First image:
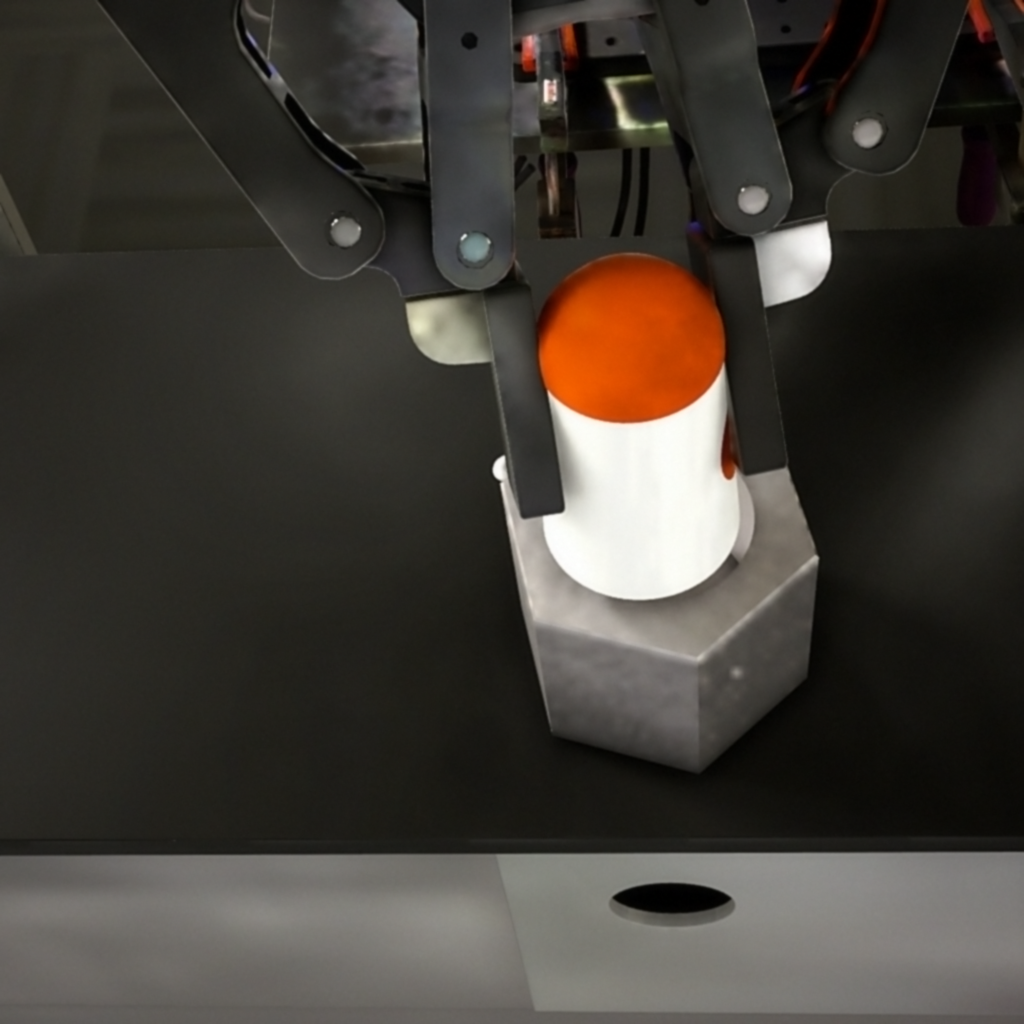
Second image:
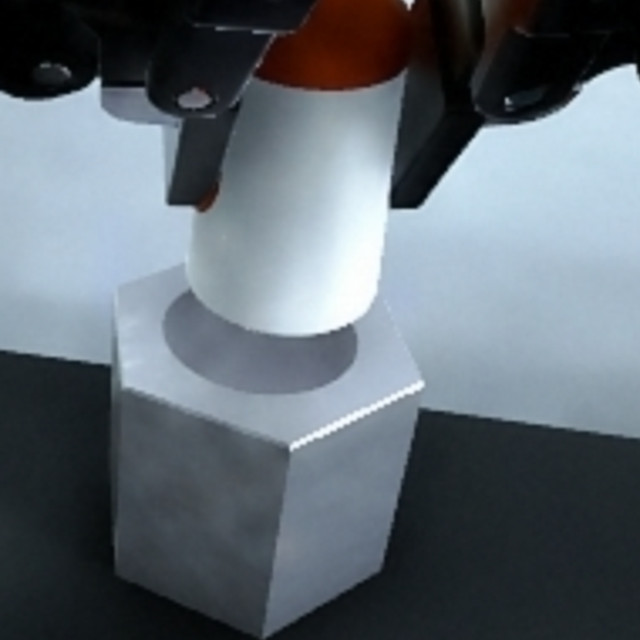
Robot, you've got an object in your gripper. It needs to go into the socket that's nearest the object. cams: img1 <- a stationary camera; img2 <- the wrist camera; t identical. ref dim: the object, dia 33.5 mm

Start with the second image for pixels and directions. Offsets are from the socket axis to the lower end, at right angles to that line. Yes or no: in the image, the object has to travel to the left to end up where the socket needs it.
Yes
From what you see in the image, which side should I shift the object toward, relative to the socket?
The left
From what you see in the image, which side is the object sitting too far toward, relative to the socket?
The right
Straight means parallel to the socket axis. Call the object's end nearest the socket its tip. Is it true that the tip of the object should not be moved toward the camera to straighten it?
No
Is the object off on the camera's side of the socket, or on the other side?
the other side
